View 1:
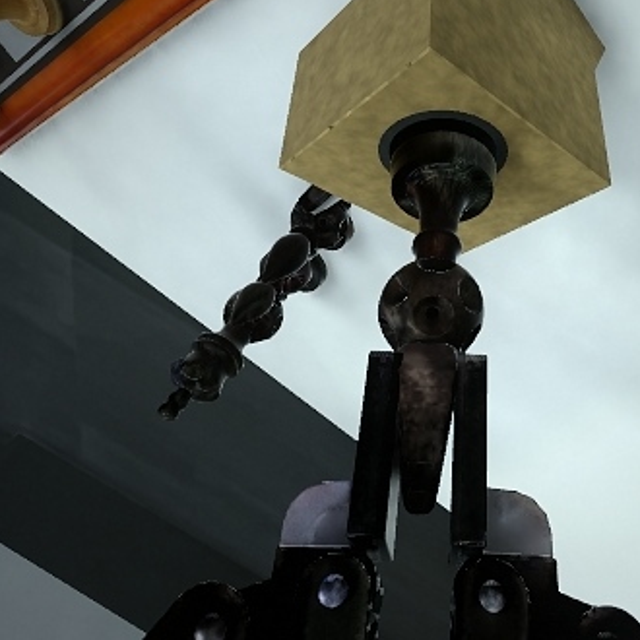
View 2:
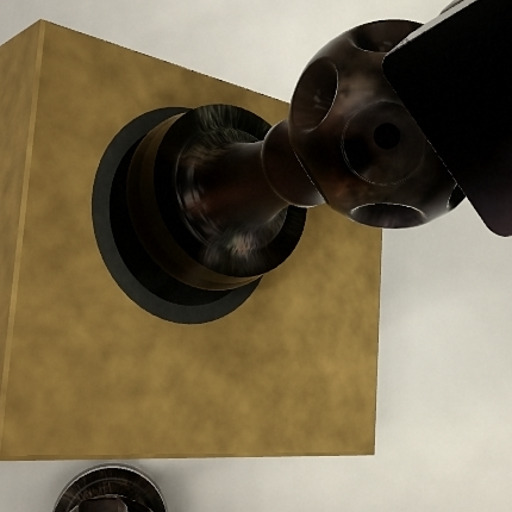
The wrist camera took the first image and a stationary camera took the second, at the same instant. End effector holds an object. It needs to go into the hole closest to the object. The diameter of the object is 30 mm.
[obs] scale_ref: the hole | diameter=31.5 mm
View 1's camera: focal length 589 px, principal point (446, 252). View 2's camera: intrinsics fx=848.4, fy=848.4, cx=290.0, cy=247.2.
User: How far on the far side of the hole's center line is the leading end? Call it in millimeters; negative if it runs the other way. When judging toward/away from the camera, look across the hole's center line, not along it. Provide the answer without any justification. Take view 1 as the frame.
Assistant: -1.5
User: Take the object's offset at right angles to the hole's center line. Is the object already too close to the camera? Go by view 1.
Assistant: Yes
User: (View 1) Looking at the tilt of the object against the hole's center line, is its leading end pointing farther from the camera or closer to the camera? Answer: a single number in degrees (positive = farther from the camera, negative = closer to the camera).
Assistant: 8
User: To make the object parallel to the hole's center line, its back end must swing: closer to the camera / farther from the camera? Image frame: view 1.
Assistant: farther
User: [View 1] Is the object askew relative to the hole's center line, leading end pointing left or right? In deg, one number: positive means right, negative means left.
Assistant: 1
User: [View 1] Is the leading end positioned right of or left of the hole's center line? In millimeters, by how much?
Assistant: 0.1 mm right
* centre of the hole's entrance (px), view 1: (443, 154)
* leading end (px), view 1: (443, 168)
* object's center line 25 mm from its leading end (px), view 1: (440, 237)
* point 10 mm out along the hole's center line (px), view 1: (442, 182)
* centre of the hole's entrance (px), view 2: (190, 214)
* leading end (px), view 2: (207, 202)
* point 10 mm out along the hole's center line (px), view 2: (225, 207)
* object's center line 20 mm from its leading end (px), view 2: (273, 171)
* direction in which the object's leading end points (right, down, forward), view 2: [-0.57, 0.19, 0.80]
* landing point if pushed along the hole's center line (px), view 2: (186, 207)
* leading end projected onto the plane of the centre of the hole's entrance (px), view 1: (443, 151)
